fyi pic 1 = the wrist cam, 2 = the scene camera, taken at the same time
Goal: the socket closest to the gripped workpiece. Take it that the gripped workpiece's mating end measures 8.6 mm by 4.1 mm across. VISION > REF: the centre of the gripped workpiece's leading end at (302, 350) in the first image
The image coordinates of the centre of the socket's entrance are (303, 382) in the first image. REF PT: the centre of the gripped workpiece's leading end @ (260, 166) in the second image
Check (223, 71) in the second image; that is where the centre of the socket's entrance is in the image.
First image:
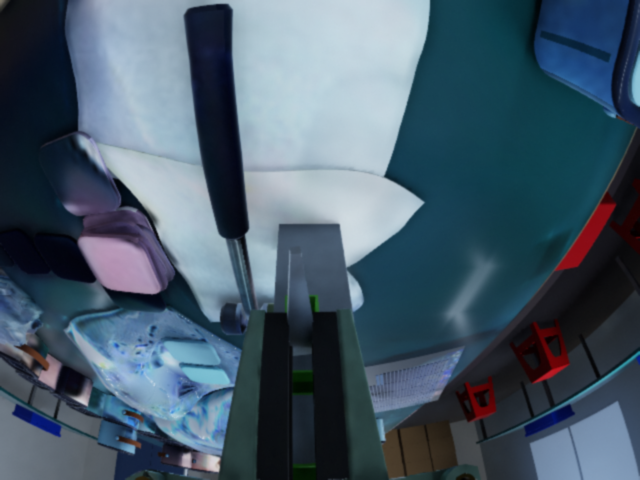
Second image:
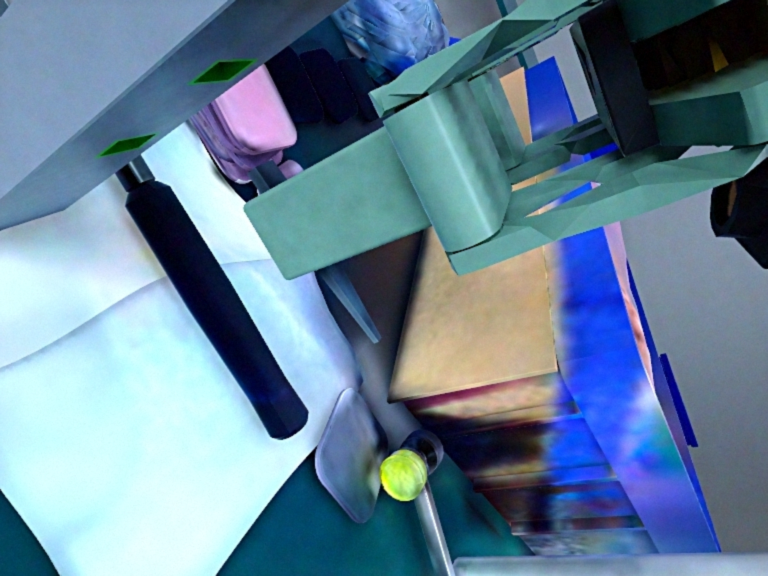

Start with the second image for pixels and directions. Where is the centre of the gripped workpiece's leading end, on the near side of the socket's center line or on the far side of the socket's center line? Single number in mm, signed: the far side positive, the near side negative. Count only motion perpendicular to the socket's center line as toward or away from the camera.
3
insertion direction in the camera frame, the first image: [-0.04, 0.73, 0.69]
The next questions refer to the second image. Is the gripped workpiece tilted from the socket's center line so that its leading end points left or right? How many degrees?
left, 5°
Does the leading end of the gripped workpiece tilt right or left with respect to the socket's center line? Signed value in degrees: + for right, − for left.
-5
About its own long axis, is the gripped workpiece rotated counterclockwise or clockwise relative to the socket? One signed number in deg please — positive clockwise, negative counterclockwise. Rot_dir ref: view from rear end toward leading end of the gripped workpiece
-5
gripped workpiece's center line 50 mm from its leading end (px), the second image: (358, 310)
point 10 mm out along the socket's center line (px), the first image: (303, 374)
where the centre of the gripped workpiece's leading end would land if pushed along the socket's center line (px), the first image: (303, 372)
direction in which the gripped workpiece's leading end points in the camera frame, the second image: [-0.53, -0.81, -0.23]
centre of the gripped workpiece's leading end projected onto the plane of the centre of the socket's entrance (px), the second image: (212, 80)
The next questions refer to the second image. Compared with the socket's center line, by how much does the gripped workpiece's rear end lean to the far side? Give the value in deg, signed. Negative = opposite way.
-2
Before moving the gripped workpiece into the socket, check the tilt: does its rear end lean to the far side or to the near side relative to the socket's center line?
near side
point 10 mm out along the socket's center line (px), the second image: (244, 108)
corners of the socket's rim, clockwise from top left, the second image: (192, 82), (219, 62), (253, 60), (228, 79)
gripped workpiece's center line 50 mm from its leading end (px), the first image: (297, 280)
